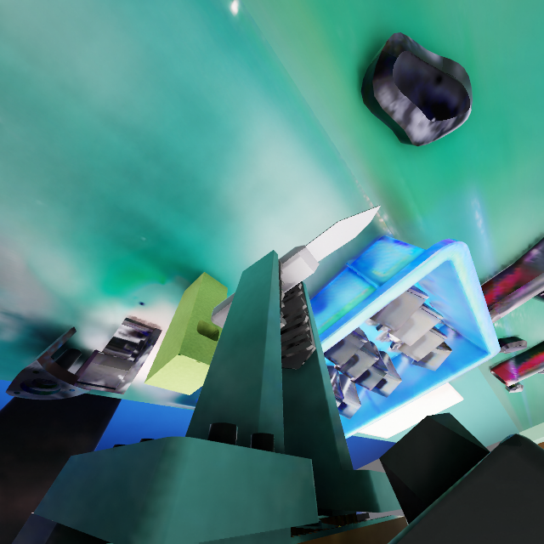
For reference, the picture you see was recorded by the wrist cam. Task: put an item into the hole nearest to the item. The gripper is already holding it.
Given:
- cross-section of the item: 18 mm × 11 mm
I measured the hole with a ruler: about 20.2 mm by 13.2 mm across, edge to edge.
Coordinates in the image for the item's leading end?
[219, 321]

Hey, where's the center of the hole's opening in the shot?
[208, 330]

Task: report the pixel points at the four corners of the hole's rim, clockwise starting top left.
[199, 318], [219, 329], [218, 342], [195, 332]

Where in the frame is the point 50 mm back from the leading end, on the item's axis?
[275, 280]

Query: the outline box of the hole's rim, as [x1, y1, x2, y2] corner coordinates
[195, 318, 219, 342]

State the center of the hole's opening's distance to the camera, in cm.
14.7 cm

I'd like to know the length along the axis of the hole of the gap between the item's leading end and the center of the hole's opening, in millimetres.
21 mm

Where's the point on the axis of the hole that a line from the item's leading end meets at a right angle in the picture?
[227, 314]

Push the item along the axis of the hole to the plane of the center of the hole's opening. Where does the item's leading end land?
[199, 338]

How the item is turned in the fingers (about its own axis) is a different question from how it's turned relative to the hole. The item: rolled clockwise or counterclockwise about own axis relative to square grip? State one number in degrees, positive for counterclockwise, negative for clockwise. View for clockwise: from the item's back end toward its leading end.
+2

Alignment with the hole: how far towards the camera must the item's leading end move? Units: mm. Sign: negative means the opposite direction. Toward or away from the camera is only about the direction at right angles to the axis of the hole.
-12

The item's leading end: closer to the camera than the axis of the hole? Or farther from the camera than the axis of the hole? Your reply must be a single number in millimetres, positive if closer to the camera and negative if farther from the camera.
+12

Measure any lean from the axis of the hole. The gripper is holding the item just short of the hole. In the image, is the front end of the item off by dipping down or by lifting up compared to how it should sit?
up

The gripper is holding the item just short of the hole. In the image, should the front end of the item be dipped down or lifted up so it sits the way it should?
down

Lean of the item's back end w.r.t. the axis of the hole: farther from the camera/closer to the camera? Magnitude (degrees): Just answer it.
closer, 4°

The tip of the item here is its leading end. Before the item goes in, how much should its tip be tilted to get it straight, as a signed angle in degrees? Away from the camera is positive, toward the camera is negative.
-4°

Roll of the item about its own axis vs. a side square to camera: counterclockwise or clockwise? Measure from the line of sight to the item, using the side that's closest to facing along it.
counterclockwise

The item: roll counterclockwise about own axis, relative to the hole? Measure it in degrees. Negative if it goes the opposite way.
0
